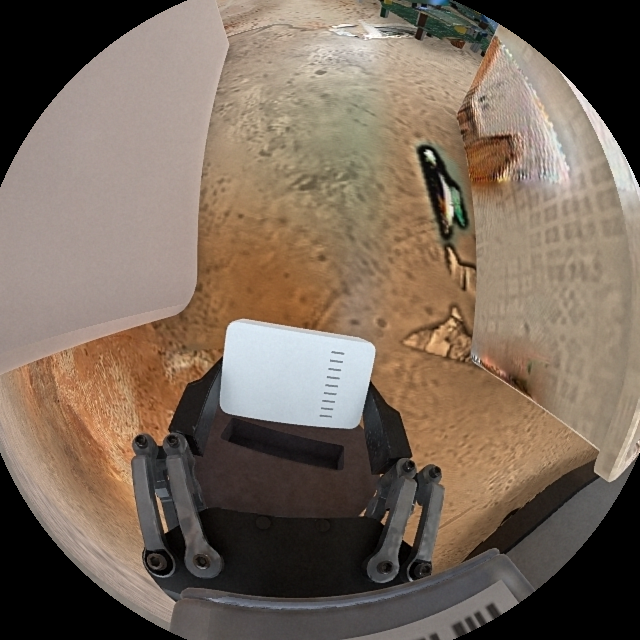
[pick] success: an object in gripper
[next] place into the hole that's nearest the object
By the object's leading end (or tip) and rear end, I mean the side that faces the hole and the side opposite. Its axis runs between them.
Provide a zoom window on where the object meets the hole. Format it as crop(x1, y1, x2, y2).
crop(160, 270, 390, 500)
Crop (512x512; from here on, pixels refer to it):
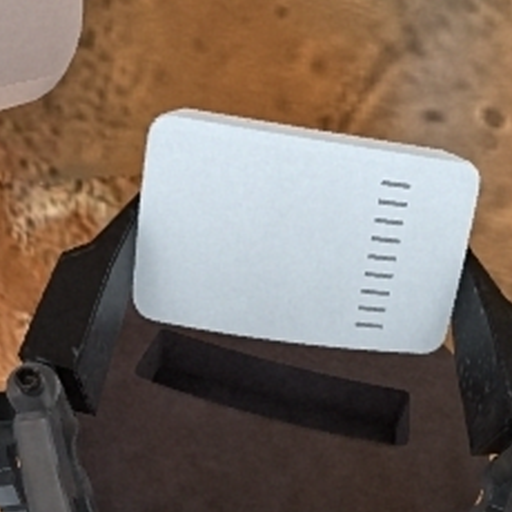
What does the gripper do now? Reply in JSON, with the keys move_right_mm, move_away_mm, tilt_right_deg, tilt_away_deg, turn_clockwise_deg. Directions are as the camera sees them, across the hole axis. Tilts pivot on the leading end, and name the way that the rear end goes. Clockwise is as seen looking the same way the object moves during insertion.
{"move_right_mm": -0.3, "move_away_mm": 0.6, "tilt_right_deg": 2, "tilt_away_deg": -15, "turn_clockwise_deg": 11}
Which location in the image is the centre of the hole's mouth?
[274, 389]
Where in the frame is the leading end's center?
[288, 326]
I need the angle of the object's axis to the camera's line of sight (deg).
64
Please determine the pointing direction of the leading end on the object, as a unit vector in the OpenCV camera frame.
[-0.17, 0.98, 0.03]
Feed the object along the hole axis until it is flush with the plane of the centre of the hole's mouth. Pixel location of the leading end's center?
[275, 391]
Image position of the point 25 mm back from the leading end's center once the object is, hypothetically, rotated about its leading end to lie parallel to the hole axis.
[303, 249]
